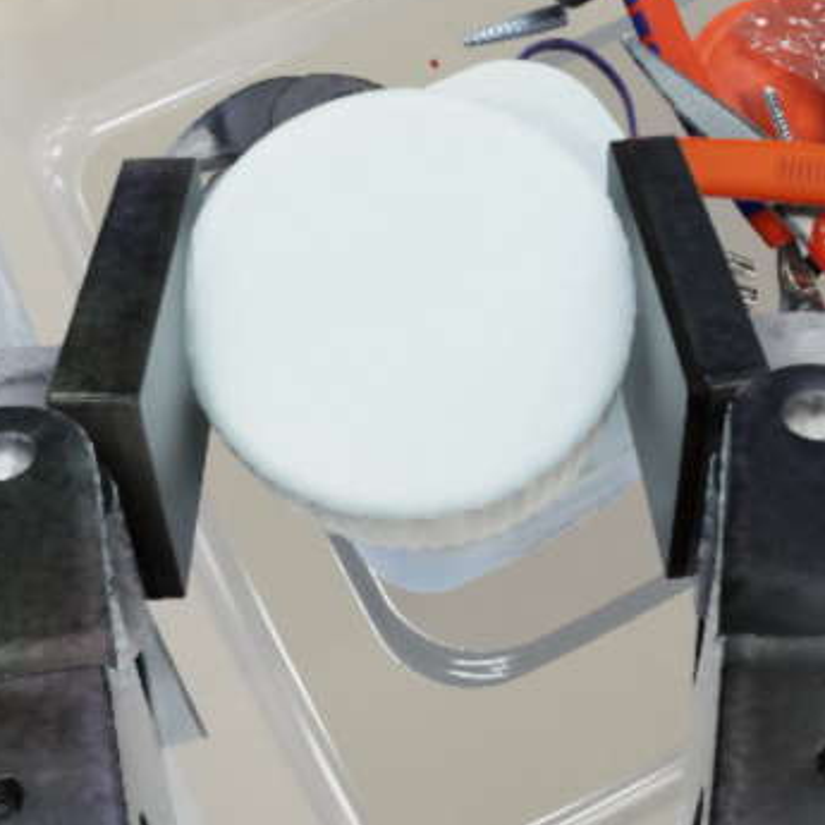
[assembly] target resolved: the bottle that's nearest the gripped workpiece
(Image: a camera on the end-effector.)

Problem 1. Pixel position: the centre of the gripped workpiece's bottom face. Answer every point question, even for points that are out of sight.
(416, 351)
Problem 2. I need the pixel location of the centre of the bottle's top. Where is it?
(492, 204)
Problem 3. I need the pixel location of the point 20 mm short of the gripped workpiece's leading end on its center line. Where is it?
(402, 290)
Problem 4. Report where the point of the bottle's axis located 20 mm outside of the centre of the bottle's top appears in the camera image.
(505, 125)
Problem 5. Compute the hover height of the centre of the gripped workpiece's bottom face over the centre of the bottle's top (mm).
8.4 mm
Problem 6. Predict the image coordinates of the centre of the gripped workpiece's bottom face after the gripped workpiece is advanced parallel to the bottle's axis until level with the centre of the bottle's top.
(415, 372)
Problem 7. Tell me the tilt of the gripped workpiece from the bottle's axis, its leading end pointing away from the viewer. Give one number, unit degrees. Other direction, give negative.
1.4
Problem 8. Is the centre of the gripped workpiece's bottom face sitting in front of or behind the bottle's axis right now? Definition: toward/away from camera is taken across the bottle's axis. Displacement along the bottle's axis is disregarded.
In front
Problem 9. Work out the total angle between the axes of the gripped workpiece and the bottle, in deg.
3.9 degrees
